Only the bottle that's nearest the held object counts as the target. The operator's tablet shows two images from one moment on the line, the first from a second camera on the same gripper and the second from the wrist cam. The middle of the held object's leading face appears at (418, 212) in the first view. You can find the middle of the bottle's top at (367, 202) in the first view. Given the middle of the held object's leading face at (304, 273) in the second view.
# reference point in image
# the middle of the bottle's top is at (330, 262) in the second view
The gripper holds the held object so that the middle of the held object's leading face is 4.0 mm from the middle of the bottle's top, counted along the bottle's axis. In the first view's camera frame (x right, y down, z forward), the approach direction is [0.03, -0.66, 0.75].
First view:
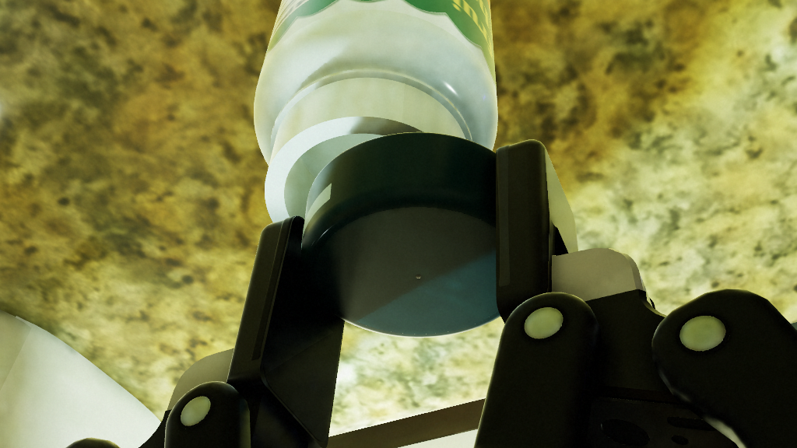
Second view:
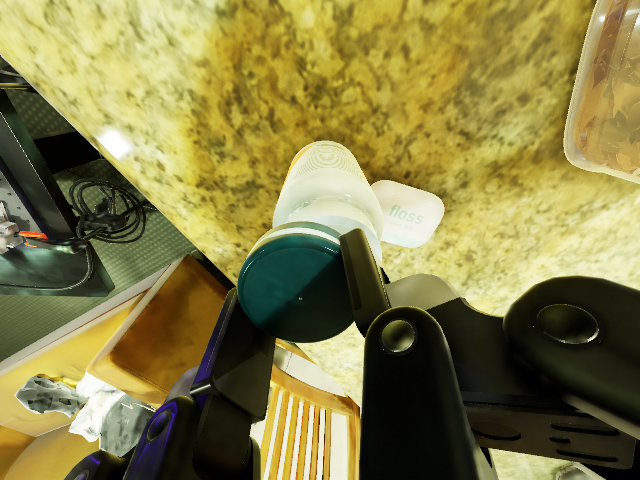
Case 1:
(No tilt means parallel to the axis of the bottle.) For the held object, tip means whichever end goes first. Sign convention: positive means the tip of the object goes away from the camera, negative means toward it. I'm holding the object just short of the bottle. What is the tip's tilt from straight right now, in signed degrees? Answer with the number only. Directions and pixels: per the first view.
-8
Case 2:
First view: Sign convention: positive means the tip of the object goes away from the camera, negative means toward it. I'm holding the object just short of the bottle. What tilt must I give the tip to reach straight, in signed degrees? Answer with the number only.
8
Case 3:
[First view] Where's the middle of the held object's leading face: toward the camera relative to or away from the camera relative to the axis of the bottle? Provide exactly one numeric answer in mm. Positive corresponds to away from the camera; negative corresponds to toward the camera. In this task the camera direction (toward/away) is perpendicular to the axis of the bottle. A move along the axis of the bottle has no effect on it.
-1
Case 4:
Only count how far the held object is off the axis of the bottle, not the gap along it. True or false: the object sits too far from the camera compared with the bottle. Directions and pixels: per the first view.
False
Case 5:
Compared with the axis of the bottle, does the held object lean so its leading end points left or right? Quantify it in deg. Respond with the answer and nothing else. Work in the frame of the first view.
Left, 1 degree
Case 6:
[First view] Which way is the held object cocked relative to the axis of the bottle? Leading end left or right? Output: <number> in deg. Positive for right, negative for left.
-1
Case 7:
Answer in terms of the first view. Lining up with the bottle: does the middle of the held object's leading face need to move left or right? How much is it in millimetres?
Left, 10 mm
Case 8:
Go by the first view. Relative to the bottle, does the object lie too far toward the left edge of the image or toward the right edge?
It lies too far toward the right edge.
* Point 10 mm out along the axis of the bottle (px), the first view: (363, 238)
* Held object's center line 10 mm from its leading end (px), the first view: (418, 255)
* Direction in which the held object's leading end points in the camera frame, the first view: [0.02, -0.75, 0.66]
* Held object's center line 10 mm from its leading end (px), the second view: (301, 289)
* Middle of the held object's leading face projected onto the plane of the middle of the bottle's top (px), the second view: (305, 266)
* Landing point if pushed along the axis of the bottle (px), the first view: (418, 199)
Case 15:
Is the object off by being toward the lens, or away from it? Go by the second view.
Away from the lens, 2 mm.
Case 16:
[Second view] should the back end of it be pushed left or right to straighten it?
right
